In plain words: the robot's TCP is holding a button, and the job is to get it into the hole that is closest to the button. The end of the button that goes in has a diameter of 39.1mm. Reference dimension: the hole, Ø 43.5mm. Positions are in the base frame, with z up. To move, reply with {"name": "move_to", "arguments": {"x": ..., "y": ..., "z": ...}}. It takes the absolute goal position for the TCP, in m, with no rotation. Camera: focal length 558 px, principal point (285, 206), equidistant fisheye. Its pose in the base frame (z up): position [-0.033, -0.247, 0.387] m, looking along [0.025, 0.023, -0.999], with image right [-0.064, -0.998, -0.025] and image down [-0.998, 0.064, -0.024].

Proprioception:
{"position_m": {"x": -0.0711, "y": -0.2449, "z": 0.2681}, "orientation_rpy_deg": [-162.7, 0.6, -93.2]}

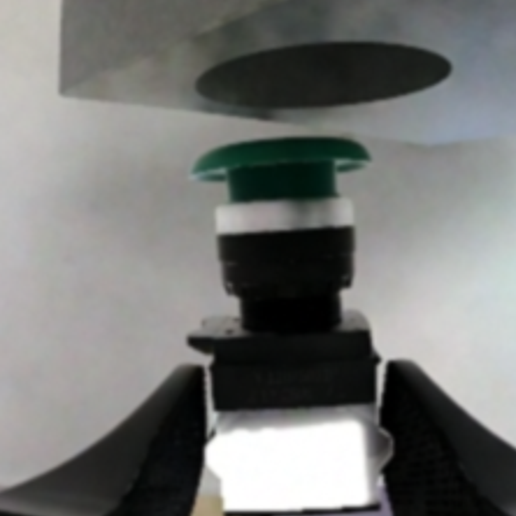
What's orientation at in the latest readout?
[-162.7, 0.6, -93.2]
